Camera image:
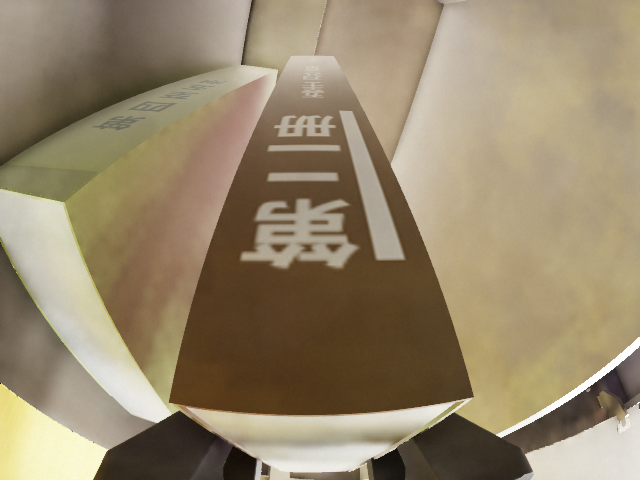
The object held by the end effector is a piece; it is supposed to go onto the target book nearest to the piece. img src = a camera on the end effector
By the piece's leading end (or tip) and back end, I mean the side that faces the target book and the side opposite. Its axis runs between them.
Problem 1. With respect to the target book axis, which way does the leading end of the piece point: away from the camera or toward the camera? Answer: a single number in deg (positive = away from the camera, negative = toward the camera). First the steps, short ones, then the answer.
If it were straight, the piece would be seen about 88° from end-on
It's seen about 84° from end-on
Its back end leans 88 - 84 = 4° toward the camera, so its leading end points away from the camera
=> 4

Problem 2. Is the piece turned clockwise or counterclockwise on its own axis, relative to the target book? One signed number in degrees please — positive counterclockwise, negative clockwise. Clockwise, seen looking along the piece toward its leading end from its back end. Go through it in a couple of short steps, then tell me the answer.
Across its leading end, its midline runs from (271, 89) to (288, 296)
Matched to the target book, that would run from (273, 86) to (288, 303)
So it's rolled about 6° counterclockwise
=> 6
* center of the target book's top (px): (231, 205)
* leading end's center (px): (280, 219)
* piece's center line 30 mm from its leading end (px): (329, 218)
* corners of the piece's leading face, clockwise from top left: (289, 55), (294, 199), (283, 472), (157, 418)
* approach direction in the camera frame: [-0.98, -0.18, -0.11]
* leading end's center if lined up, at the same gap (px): (282, 215)
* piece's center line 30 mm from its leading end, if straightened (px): (328, 228)
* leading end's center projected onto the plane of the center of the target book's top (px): (222, 208)
